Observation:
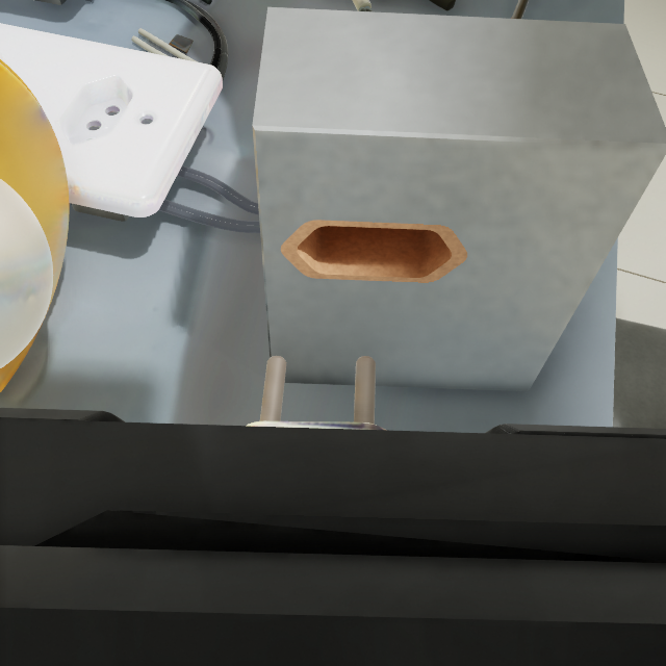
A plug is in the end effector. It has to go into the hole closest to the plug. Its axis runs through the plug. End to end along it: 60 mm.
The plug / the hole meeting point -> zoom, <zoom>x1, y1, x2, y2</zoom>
<zoom>140, 100, 540, 500</zoom>
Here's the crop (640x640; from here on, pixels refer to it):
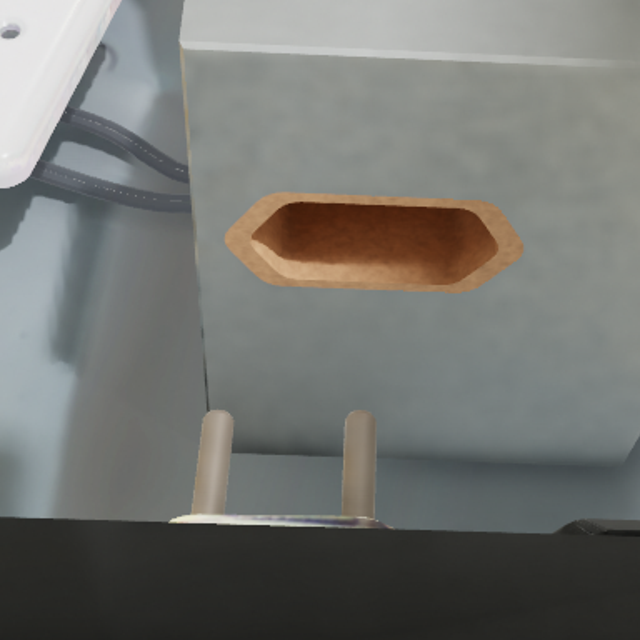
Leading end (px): [289, 413]
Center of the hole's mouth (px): [374, 245]
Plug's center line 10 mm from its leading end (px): [285, 477]
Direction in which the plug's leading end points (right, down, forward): [0.05, -0.83, 0.55]
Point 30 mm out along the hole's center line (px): [377, 409]
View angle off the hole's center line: 49°
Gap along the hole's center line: 31 mm
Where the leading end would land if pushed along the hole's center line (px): [295, 242]
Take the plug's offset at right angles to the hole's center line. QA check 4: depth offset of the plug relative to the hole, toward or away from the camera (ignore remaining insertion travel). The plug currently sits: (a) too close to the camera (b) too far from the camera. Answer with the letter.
a
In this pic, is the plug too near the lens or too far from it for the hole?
Too near
